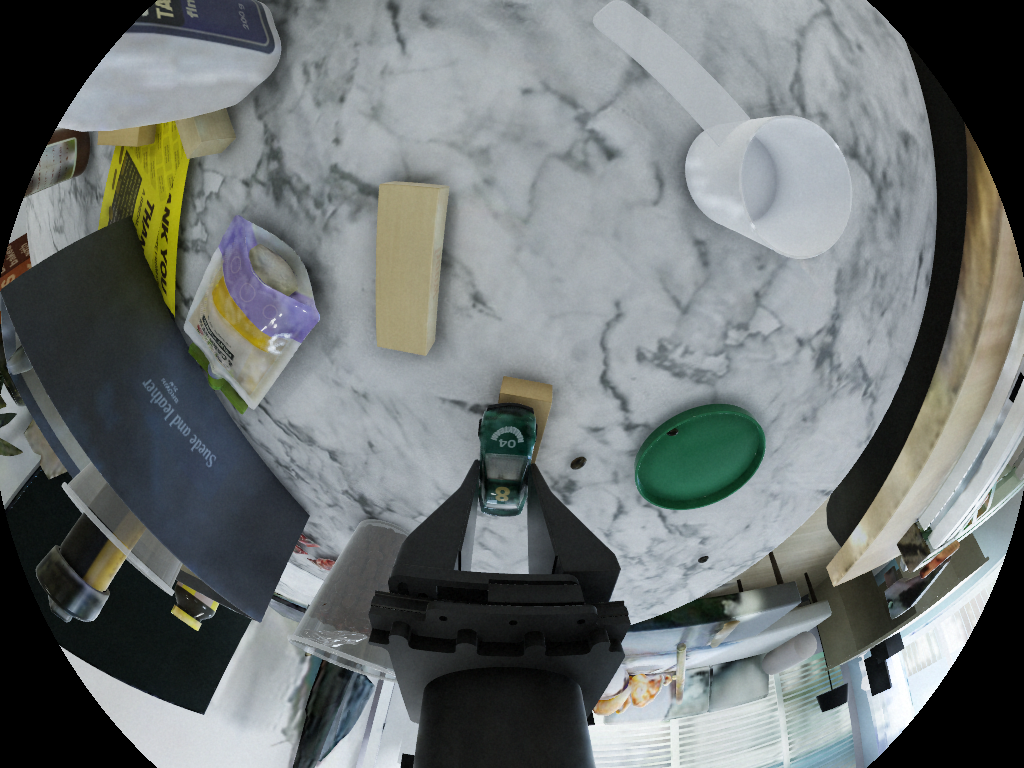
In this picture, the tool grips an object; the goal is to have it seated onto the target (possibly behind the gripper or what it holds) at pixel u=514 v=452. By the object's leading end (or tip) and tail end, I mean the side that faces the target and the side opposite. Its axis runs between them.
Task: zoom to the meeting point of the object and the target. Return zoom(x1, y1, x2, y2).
zoom(390, 350, 590, 550)
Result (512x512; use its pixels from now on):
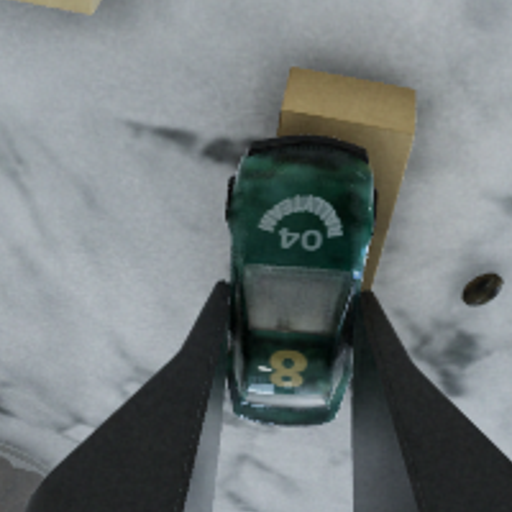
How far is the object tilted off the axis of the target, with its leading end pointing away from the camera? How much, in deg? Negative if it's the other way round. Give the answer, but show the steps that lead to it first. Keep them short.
If it were straight, the object would be seen about 46° from end-on
It's seen about 43° from end-on
Its tail end leans 46 - 43 = 3° toward the camera, so its leading end points away from the camera
So: 3
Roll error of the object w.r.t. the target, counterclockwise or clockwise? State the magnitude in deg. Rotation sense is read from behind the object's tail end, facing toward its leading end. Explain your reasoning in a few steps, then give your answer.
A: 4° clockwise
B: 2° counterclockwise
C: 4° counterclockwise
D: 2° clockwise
Across its leading end, its midline runs from (225, 255) to (363, 262)
Matched to the target, that would run from (225, 251) to (363, 266)
So it's rolled about 4° counterclockwise
So: C
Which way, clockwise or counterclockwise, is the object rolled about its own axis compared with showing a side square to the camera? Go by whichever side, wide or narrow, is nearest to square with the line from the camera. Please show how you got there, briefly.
Across its leading end, its midline runs from (225, 255) to (363, 262)
Square to the camera, that would run from (225, 258) to (364, 259)
So it's rolled about 3° clockwise
So: clockwise
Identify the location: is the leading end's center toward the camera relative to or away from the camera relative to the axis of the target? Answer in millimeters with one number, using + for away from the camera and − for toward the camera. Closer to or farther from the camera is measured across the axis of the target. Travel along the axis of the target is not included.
-3.3
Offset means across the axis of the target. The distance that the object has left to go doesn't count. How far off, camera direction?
3.3 mm too close to the camera.
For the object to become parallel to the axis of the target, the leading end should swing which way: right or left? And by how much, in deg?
right, 6°
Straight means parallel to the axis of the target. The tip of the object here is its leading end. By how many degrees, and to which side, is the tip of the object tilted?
6° to the left
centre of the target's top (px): (317, 261)
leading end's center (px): (294, 259)
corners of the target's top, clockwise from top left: (278, 106), (417, 132), (347, 378), (239, 359)
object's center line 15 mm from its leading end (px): (294, 313)
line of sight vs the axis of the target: 46°
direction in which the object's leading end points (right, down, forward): [-0.01, -0.54, 0.84]
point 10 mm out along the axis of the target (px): (312, 296)
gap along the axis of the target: 3.6 mm
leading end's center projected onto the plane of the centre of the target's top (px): (297, 247)
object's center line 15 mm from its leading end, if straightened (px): (285, 314)
